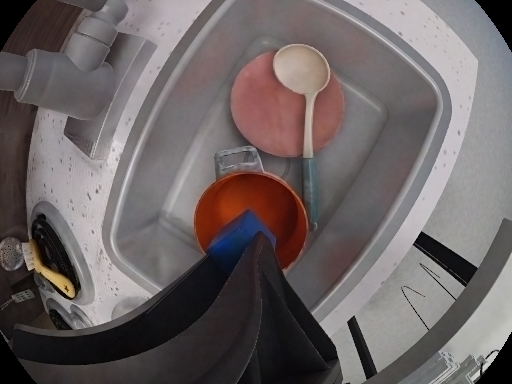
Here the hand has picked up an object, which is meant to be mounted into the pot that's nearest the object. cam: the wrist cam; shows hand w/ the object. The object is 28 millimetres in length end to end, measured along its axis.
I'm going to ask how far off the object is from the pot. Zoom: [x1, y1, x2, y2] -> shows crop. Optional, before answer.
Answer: [170, 130, 360, 320]
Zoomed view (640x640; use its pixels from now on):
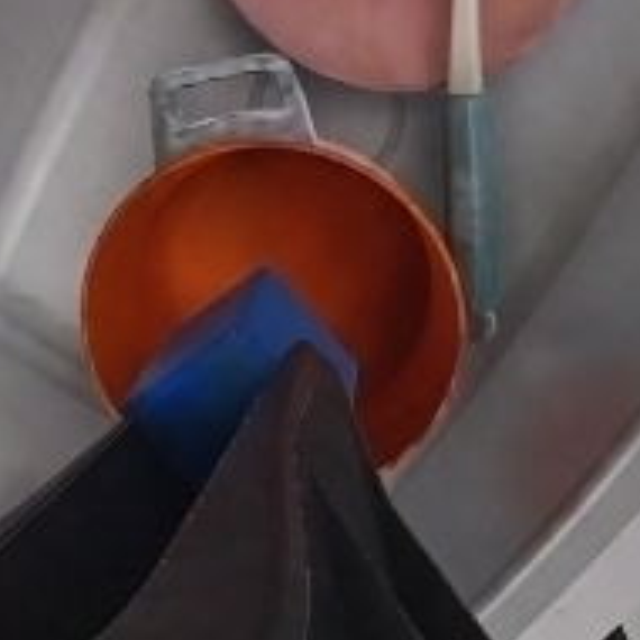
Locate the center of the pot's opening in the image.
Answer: [266, 340]
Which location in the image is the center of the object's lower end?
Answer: [261, 350]
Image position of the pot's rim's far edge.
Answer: [216, 487]
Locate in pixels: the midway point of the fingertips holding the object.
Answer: [232, 381]
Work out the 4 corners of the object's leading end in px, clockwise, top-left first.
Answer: [164, 334], [268, 259], [361, 365], [255, 429]
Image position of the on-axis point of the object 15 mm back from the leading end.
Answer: [245, 392]
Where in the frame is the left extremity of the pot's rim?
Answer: [89, 277]
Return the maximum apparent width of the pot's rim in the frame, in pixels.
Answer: 375 px
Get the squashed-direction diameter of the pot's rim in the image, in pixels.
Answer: 345 px
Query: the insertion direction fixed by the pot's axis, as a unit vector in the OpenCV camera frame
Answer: [0.09, -0.19, 0.98]
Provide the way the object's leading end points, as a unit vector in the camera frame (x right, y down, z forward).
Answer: [0.15, -0.31, 0.94]
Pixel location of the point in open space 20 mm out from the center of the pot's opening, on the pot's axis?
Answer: [253, 379]
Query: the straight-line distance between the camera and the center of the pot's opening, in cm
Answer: 14.4 cm
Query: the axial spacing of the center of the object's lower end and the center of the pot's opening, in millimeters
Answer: 9 mm
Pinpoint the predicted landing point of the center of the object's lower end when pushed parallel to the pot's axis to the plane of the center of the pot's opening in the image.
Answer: [266, 335]
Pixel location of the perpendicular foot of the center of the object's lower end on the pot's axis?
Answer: [261, 356]
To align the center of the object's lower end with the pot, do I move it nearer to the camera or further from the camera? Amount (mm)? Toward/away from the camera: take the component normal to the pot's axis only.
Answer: Further, 1 mm
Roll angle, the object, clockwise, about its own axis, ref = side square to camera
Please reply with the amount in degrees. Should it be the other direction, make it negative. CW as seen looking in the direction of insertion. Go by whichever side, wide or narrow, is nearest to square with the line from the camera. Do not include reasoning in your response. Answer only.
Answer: 31
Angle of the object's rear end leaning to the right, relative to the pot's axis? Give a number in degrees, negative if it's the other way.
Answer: -1
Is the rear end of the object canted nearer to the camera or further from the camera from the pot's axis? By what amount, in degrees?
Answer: Further, 8°
